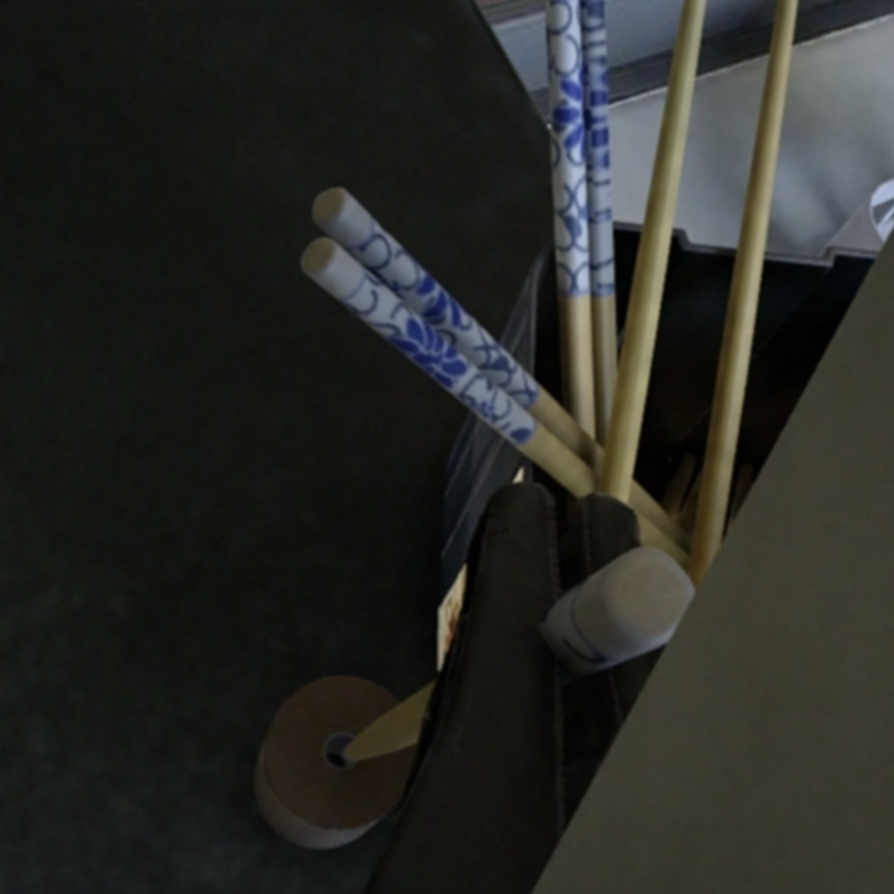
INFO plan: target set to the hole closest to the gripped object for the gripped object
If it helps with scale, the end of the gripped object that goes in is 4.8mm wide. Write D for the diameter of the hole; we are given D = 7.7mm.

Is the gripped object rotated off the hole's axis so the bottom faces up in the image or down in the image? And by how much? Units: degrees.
Up, 6°

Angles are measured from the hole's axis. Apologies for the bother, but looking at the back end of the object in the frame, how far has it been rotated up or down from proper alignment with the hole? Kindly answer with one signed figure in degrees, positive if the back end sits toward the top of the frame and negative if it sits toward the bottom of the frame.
-6°

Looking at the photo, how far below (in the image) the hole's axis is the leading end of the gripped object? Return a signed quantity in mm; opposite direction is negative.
1

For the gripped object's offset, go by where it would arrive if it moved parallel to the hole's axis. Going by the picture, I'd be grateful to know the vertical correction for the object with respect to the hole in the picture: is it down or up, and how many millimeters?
Up, 1 mm

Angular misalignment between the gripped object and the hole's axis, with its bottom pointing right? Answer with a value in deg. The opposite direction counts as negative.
1

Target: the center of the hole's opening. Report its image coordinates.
(341, 751)

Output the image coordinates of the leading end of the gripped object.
(350, 753)

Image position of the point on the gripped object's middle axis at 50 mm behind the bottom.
(370, 742)

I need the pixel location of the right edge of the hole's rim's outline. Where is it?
(358, 751)

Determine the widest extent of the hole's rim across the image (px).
33 px

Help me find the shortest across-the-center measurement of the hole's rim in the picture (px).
32 px

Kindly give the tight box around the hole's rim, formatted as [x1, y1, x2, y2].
[325, 735, 358, 767]

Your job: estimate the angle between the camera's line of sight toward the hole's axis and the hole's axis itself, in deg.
10°

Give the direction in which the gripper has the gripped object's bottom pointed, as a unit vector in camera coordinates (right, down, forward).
[-0.24, 0.22, 0.95]

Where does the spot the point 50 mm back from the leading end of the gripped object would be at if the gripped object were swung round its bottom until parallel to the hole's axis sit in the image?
(376, 716)

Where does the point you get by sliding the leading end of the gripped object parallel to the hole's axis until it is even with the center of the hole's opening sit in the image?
(348, 755)

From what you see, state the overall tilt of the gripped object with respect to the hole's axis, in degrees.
6°
